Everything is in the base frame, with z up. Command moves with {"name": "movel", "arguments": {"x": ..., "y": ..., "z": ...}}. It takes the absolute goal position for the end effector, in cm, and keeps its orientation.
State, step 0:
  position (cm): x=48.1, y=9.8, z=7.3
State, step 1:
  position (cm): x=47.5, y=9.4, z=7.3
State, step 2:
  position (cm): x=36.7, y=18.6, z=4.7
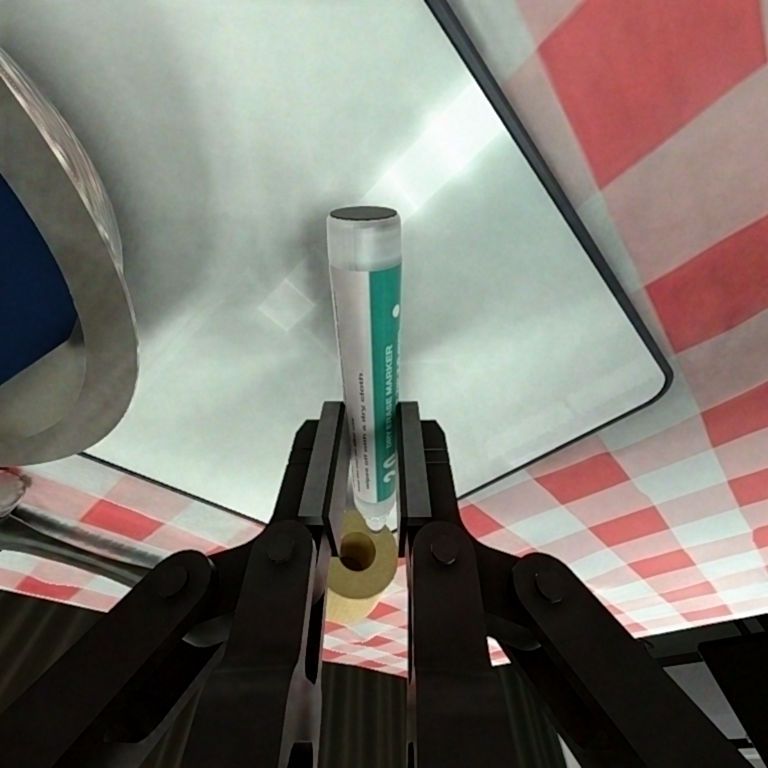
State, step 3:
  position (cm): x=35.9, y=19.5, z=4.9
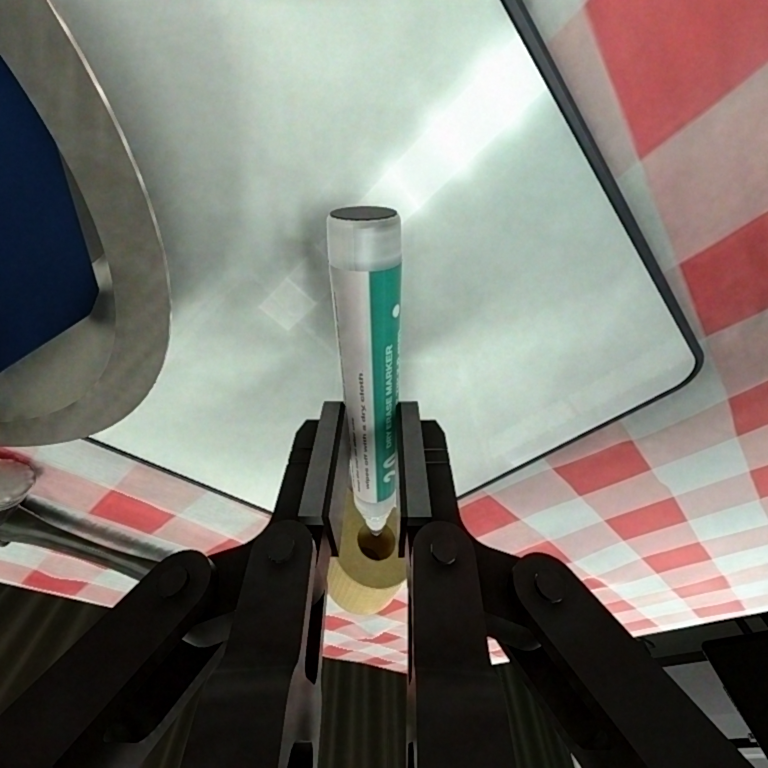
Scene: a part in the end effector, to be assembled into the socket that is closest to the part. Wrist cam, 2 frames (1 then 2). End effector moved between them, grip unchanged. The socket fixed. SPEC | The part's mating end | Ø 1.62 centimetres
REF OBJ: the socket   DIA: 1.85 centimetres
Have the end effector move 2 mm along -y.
{"name": "movel", "arguments": {"x": 35.9, "y": 19.3, "z": 4.9}}
